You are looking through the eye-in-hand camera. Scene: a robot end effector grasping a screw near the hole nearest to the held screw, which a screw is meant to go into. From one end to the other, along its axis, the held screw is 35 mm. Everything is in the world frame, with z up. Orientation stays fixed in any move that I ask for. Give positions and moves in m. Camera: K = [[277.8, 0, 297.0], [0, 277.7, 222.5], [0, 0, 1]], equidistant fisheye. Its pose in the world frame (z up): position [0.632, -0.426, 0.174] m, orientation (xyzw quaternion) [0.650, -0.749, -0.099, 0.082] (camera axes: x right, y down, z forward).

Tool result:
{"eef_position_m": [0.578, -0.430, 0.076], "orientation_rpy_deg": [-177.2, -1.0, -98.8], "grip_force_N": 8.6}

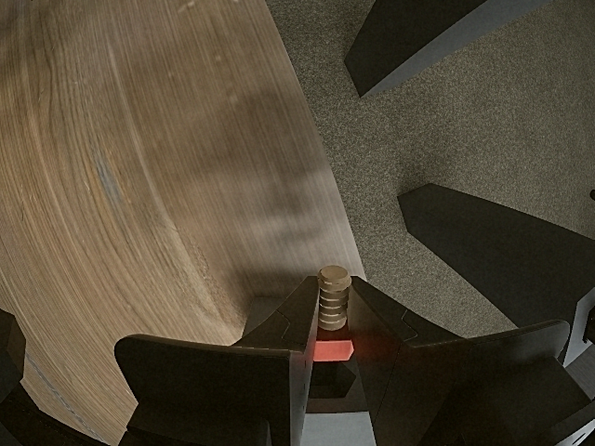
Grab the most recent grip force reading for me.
8.6 N
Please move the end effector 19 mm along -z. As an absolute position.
[0.578, -0.430, 0.057]
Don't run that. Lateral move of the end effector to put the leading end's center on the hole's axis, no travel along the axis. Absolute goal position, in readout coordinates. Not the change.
[0.578, -0.431, 0.074]
